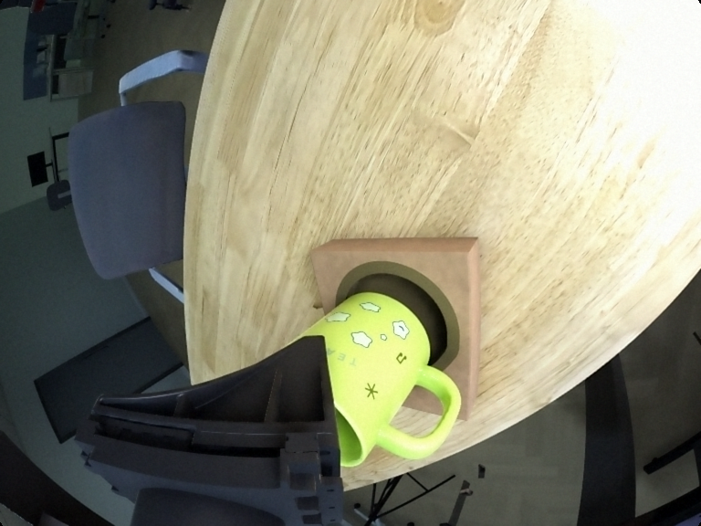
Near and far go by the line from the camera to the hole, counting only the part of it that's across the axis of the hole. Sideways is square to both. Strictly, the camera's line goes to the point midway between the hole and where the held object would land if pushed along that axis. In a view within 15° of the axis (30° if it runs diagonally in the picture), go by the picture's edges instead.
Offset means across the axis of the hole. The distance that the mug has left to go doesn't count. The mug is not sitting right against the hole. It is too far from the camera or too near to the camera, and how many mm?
Too far from the camera, by 14 mm.

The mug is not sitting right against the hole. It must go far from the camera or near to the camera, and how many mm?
Near to the camera, by 14 mm.

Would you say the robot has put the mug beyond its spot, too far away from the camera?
Yes
